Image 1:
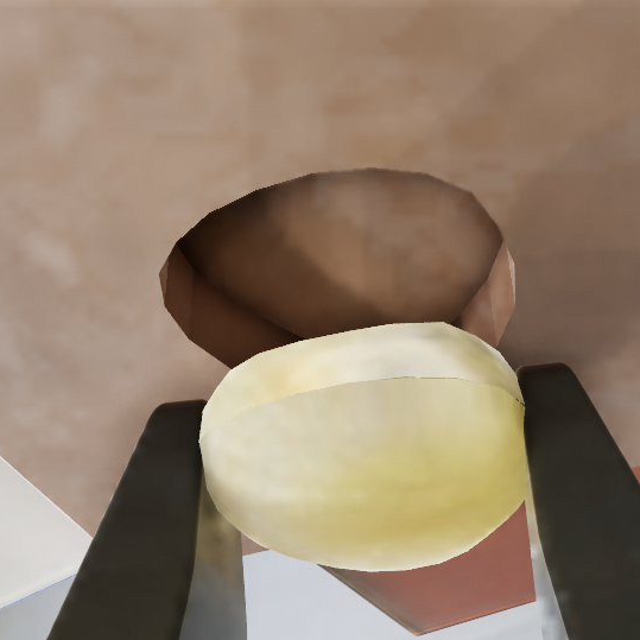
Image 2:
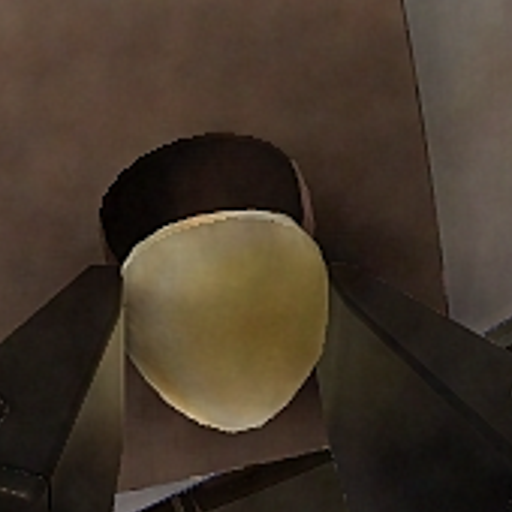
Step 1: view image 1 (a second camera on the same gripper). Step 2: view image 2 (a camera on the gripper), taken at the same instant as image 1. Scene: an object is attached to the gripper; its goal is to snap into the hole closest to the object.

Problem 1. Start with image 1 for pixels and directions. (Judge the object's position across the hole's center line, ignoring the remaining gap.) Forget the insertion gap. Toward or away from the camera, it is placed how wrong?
Too far away from the camera
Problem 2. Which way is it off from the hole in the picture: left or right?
Right
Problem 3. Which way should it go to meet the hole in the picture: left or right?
Left
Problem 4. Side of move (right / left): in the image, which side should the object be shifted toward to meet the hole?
Left
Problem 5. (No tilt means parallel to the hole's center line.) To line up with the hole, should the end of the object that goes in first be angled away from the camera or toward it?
away
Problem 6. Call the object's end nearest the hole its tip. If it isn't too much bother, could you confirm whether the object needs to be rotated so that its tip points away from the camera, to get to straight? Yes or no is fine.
Yes
